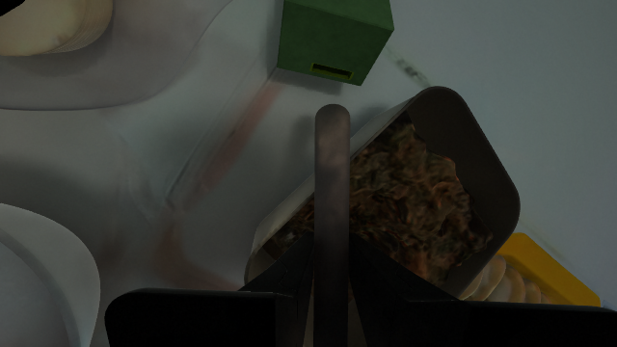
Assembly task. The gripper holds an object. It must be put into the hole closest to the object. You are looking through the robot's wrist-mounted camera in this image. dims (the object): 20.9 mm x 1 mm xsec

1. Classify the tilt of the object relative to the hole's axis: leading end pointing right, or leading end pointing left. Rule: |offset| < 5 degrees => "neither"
neither

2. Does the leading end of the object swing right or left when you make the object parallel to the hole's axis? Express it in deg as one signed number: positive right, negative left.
0

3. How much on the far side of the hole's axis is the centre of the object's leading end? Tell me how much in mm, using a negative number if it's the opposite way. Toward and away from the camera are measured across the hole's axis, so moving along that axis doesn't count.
2.4

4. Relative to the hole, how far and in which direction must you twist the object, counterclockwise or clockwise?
Twist it 19° clockwise.

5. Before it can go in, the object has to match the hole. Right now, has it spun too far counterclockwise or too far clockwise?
counterclockwise

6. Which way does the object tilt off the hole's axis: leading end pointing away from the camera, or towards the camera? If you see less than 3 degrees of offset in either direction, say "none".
none

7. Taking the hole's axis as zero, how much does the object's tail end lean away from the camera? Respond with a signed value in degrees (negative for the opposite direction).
1

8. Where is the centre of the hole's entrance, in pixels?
(331, 71)

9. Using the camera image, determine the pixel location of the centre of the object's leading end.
(332, 104)

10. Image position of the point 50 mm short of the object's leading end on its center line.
(331, 180)

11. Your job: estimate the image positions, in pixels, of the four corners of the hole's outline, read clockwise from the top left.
(313, 63), (352, 72), (348, 79), (311, 71)

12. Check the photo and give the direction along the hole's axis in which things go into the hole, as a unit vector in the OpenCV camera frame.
[0.05, -0.91, 0.40]

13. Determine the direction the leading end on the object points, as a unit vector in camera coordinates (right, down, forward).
[0.05, -0.92, 0.38]

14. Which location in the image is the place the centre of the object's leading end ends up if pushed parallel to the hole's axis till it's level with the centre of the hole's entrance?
(332, 74)
